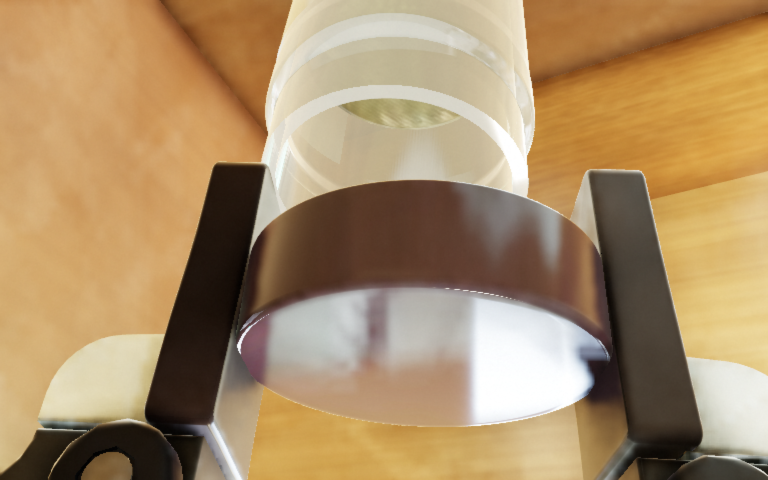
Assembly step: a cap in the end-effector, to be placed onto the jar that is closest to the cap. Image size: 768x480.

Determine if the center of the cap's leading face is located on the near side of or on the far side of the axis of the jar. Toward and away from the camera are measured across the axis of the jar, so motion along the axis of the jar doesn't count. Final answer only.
Near side

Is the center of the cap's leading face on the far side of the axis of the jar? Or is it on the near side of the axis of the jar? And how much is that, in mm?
Near side, 1 mm

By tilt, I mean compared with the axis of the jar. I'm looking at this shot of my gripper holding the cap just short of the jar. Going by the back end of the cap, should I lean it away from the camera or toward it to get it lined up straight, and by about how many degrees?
Toward the camera, 5°
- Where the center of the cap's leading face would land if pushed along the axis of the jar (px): (426, 189)
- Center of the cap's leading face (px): (422, 283)

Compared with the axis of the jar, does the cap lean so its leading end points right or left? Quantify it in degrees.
0°
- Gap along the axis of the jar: 16 mm
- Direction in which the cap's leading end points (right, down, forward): [0.06, -0.84, 0.54]
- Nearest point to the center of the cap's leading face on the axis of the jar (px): (386, 285)
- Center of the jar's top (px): (393, 192)
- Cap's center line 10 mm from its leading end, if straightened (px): (420, 353)
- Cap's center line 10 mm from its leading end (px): (420, 356)
